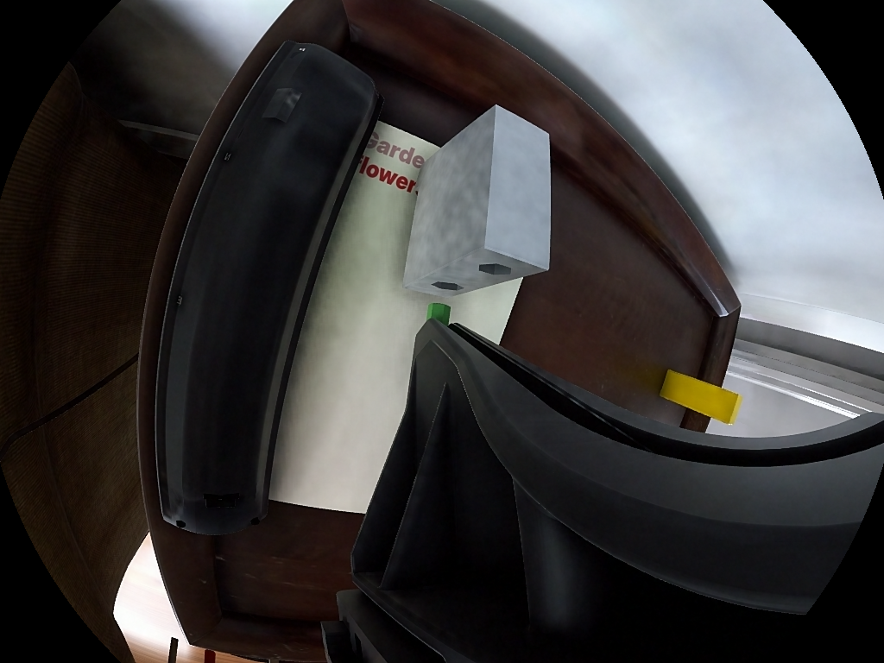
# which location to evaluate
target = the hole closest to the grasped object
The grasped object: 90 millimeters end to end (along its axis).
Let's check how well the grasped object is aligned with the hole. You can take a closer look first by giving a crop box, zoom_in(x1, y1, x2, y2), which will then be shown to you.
zoom_in(390, 240, 490, 340)
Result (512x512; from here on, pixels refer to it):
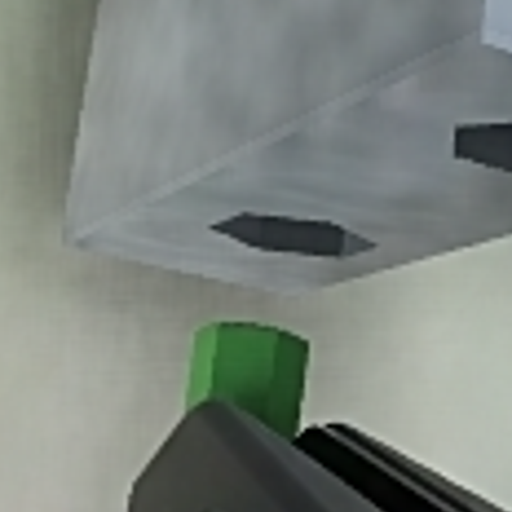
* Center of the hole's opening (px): [294, 236]
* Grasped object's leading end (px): [253, 332]
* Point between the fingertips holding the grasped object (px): [233, 451]
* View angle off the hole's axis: 76°
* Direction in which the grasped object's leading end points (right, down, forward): [0.13, -0.98, 0.12]
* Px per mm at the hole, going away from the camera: 3.5
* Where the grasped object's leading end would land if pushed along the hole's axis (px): [264, 245]
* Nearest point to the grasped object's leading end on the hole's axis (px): [282, 326]
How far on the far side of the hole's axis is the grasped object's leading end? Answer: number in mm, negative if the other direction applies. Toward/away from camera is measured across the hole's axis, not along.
3.6
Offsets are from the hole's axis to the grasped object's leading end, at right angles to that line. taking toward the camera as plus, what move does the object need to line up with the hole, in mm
+3.6 mm
